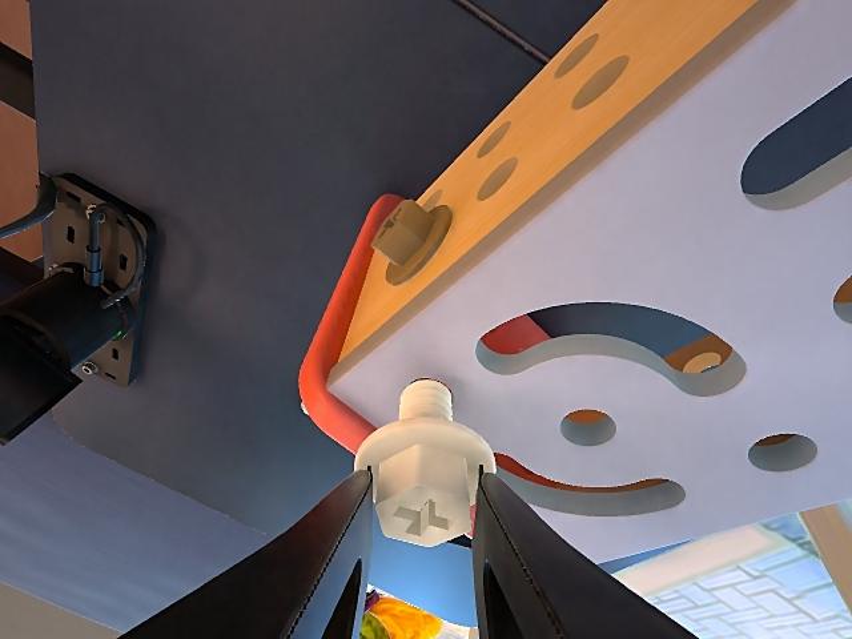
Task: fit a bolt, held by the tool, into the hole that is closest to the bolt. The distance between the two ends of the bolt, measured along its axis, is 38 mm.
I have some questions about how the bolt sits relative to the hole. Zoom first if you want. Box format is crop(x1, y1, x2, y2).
crop(290, 300, 560, 570)
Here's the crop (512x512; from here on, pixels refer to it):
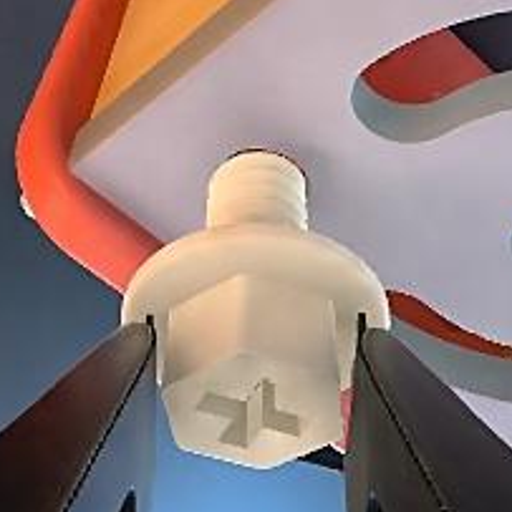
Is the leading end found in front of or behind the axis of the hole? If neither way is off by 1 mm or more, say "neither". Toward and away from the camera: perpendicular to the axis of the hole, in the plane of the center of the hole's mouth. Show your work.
Leading end at (259, 178), hole at (263, 185)
Gap along the axis ≈ 5.5 mm
Pushed straight in, it lands at (266, 153)
Its miss has a component of 31.6 px toward the viewer
Scale that way ≈ 4.49 px/mm
Offset = 31.6 / 4.49 = 7.0 mm
Answer: In front
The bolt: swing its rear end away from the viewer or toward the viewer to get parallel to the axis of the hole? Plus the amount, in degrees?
5 degrees away
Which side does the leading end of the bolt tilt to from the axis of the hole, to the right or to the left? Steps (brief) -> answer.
Leading end at (259, 178)
30 mm back along its center line: (258, 350)
If it were straight, that would be at (211, 352)
The difference has a component of 44.7 px to the right
At about 8.34 px/mm, that's 44.7 / 8.34 = 5.4 mm
Its rear end leans asin(5.4 / 30) = 10° that way, so its leading end points to the left
Answer: Left
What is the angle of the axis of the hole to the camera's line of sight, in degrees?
46
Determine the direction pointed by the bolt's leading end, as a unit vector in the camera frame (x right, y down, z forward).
[0.01, -0.54, 0.84]
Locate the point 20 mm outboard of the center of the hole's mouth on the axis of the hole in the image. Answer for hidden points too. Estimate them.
(236, 286)
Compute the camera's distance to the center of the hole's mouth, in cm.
13.4 cm
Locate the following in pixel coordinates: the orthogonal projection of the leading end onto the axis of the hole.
(257, 210)
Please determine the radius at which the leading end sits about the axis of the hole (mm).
7.1
